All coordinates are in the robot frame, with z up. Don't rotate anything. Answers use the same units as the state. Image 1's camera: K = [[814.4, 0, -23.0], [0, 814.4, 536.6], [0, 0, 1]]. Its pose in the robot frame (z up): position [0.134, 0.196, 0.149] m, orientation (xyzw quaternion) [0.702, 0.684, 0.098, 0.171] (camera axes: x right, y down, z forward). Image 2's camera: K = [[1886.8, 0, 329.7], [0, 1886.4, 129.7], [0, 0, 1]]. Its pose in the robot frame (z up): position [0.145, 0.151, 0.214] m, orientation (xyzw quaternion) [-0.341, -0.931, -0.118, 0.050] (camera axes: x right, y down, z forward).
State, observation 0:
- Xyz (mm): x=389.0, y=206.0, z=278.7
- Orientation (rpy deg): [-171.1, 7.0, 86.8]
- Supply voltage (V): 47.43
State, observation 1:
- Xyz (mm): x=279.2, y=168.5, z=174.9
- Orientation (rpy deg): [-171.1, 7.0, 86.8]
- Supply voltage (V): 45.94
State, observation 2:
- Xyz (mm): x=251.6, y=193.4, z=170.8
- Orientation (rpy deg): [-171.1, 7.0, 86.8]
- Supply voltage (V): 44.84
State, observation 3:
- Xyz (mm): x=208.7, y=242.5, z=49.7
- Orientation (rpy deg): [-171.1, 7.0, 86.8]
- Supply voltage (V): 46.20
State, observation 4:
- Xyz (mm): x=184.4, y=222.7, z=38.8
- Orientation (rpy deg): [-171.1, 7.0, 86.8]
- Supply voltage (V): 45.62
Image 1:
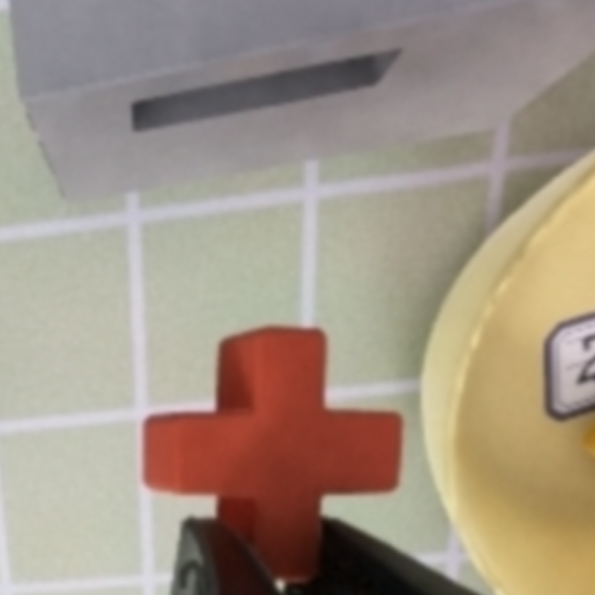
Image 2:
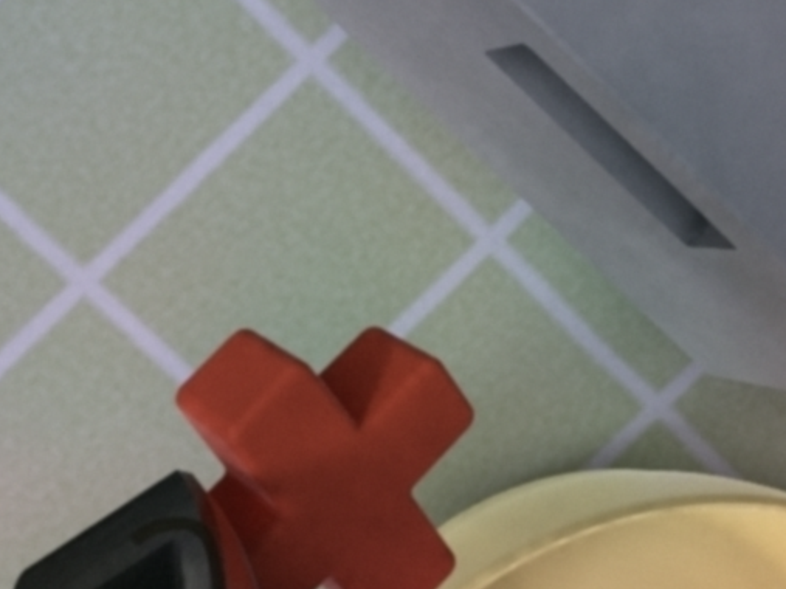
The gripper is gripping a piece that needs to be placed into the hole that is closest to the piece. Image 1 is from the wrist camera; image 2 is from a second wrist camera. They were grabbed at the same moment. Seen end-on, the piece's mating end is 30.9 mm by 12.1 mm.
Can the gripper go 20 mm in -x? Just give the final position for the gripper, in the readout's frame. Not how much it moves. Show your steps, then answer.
Now at x=184.4, y=222.7, z=38.8
Move by x=-20.0, y=0.0, z=0.0
x: 184.4 - 20.0 = 164.4
y: 222.7 + 0.0 = 222.7
z: 38.8 + 0.0 = 38.8
Answer: x=164.4, y=222.7, z=38.8
